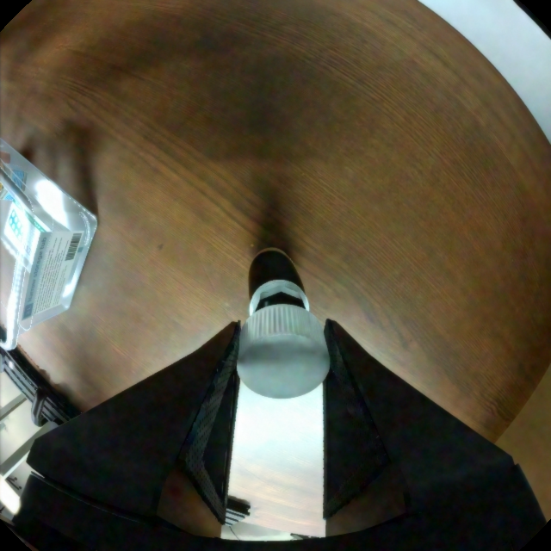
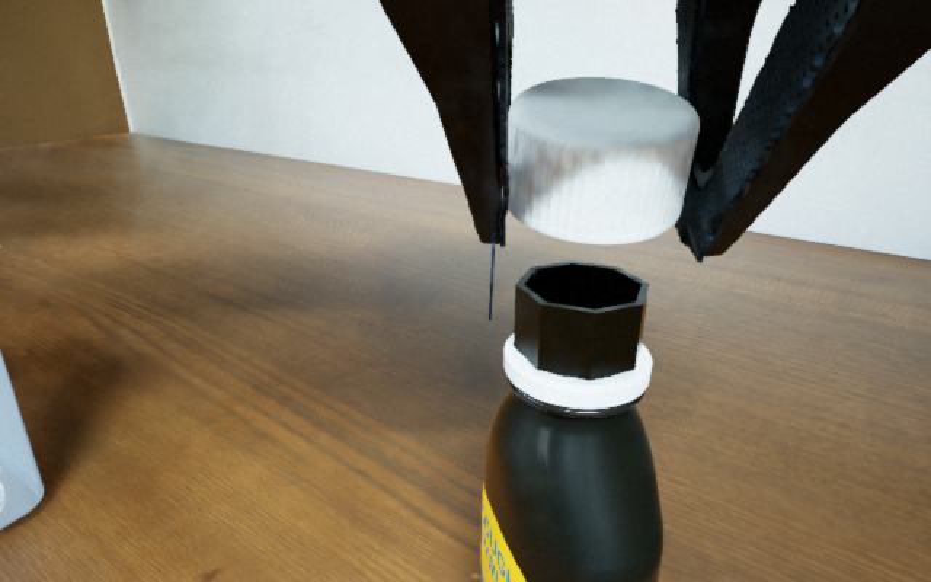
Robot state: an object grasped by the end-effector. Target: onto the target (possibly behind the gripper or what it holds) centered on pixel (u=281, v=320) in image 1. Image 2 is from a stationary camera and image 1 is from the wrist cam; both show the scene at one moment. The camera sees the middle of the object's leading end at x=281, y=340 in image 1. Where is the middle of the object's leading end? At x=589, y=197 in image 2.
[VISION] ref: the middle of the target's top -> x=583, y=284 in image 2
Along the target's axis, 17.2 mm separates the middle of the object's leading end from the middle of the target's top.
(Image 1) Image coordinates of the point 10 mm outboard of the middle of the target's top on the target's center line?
x=282, y=328
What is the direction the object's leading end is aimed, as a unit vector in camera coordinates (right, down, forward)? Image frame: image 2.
[0.00, 0.79, 0.62]
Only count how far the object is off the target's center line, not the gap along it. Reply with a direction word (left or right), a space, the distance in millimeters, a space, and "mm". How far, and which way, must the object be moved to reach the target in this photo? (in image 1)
right 0.7 mm
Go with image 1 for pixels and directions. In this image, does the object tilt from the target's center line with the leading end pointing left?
no
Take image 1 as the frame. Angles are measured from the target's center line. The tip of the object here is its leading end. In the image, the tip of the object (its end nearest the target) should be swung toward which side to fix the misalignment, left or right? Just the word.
left
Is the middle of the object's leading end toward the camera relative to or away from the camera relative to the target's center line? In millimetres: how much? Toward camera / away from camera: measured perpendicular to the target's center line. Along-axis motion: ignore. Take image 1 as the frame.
away, 1.6 mm
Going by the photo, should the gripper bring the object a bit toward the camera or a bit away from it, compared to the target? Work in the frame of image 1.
A bit toward the camera, 1.6 mm.
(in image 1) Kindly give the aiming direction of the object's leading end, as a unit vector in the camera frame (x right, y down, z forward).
[-0.02, -0.40, 0.92]
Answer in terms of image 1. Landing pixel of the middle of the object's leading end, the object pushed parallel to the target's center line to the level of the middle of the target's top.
x=279, y=324
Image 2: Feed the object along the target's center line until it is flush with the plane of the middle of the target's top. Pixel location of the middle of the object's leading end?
x=582, y=287
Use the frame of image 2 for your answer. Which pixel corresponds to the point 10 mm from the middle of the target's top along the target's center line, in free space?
x=587, y=233
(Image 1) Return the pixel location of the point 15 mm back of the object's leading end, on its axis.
x=283, y=368
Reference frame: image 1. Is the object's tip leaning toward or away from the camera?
It's leaning toward the camera.
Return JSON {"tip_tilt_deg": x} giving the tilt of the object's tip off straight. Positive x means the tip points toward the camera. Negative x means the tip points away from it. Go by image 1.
{"tip_tilt_deg": 14}
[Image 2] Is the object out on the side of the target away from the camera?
No
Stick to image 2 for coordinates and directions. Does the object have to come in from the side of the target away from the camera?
No
